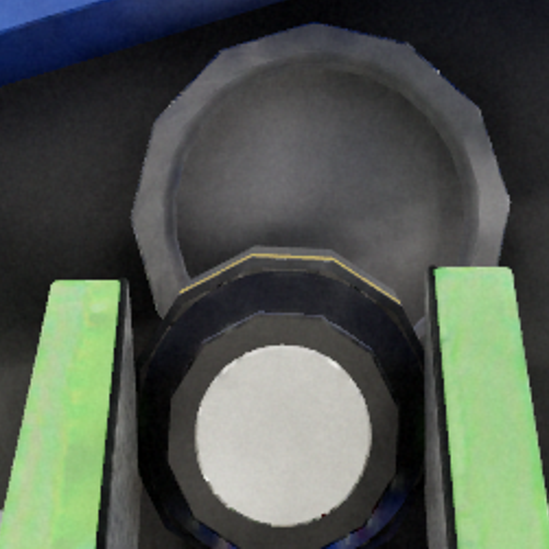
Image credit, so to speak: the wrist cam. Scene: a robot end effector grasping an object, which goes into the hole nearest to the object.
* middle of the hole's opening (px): (321, 209)
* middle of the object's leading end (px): (286, 389)
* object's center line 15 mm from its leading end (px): (284, 415)
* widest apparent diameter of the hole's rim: 311 px
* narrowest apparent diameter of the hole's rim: 302 px
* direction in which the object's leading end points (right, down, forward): [-0.01, 0.12, 0.99]
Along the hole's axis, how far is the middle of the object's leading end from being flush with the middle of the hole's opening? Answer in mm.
Can't tell exactly from nearly end-on: roughly 0 to 17 mm. A side view would help.
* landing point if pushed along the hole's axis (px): (286, 388)
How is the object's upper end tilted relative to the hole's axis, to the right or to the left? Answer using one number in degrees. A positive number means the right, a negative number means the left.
-1
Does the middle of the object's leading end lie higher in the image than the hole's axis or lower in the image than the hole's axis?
lower
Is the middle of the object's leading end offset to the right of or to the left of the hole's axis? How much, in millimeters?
4 mm left
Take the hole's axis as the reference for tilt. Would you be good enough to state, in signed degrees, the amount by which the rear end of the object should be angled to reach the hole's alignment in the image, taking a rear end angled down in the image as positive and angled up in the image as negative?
-6°
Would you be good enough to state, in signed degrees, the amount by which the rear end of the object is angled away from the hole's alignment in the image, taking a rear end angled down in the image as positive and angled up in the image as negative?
+6°
